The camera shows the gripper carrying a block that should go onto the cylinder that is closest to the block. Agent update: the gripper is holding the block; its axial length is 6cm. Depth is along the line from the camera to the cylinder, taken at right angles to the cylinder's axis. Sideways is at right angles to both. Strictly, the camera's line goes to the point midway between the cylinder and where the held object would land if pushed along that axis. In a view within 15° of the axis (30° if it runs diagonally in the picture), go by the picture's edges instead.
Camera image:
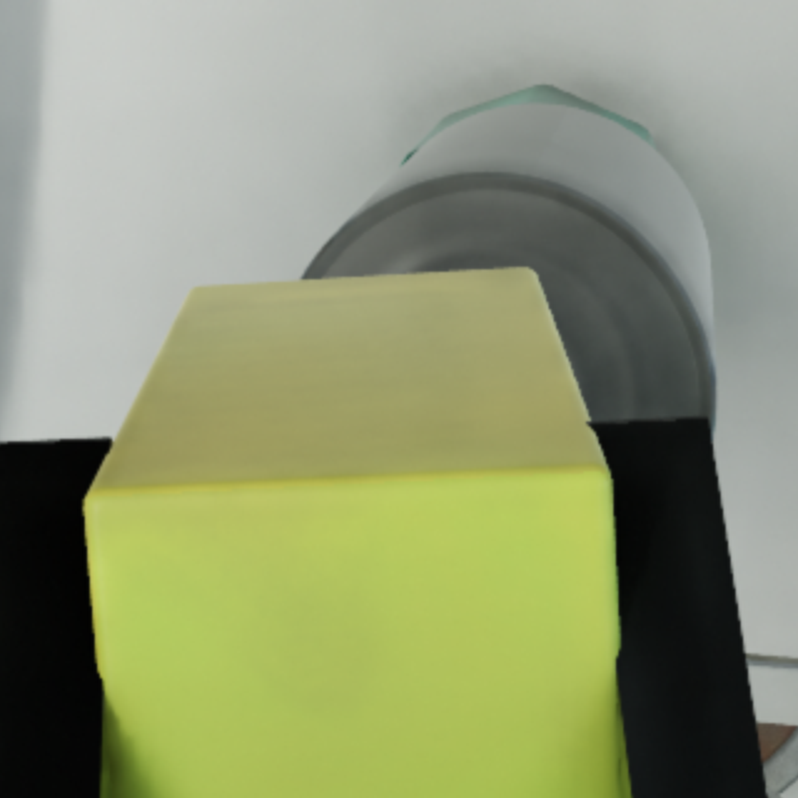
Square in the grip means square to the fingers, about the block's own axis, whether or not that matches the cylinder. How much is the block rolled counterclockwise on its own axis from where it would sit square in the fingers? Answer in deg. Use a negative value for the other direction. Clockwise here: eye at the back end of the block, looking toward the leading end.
0
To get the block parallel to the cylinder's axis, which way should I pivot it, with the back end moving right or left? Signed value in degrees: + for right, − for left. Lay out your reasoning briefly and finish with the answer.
Leading end at [371, 446]
50 mm back along its center line: [363, 668]
If it were straight, that would be at [245, 672]
The difference has a component of 105.4 px right
At about 16.72 px/mm, that's 105.4 / 16.72 = 6.3 mm
Its back end leans asin(6.3 / 50) = 7° that way, so its leading end points left
=> -7
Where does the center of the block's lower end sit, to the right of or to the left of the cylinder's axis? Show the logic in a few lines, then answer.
Leading end at [371, 446], cylinder at [486, 398]
Gap along the axis ≈ 31.8 mm
Pushed straight on, it lands at [421, 357]
Its miss has a component of 76.4 px left
Scale that way ≈ 10.24 px/mm
Offset = 76.4 / 10.24 = 7.5 mm
=> Left
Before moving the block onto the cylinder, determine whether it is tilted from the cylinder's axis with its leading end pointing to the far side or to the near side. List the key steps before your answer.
If it were straight, the block would be seen about 18° from end-on
It's seen about 15° from end-on
Its back end leans 18 - 15 = 3° to the near side, so its leading end points to the far side
=> Far side
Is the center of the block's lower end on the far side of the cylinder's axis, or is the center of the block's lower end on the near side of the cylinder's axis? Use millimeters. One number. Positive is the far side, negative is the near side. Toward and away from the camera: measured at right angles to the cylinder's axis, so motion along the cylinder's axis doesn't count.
-0.9
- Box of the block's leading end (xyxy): [187, 264, 554, 622]
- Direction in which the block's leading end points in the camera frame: [0.07, -0.13, 0.99]
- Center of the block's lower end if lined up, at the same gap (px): [448, 494]
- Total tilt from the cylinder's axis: 8 degrees
